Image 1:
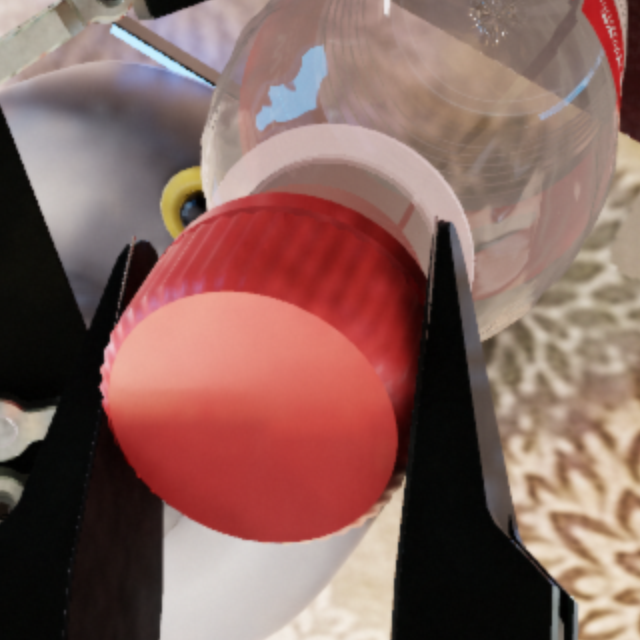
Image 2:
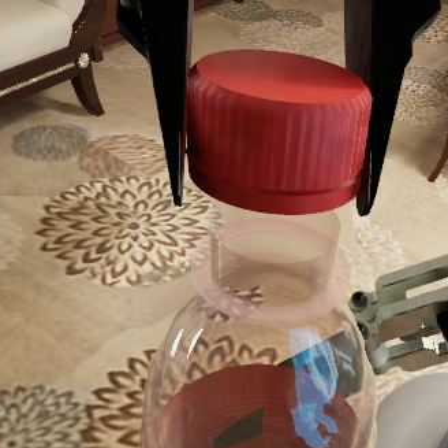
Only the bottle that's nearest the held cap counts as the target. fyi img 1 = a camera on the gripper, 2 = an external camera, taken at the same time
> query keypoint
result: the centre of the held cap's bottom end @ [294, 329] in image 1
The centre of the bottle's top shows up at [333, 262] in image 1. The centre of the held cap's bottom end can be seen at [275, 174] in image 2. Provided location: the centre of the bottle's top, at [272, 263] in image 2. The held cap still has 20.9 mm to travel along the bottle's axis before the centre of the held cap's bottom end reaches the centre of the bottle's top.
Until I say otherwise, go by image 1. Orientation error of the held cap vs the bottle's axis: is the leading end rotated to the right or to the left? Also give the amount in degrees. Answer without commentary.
1° left
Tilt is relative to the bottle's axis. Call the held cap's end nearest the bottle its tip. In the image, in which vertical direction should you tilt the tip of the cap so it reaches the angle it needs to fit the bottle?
Down
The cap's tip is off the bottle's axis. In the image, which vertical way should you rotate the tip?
Down
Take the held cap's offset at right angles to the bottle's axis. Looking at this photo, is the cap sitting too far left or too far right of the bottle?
It's sitting too far right.
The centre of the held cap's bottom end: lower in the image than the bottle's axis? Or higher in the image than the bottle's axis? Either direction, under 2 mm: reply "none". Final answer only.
none
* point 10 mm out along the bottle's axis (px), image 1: [312, 292]
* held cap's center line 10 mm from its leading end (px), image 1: [270, 380]
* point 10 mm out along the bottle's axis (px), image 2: [276, 223]
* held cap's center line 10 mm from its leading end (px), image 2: [279, 119]
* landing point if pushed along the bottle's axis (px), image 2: [269, 263]
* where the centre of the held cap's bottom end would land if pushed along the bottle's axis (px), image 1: [339, 262]
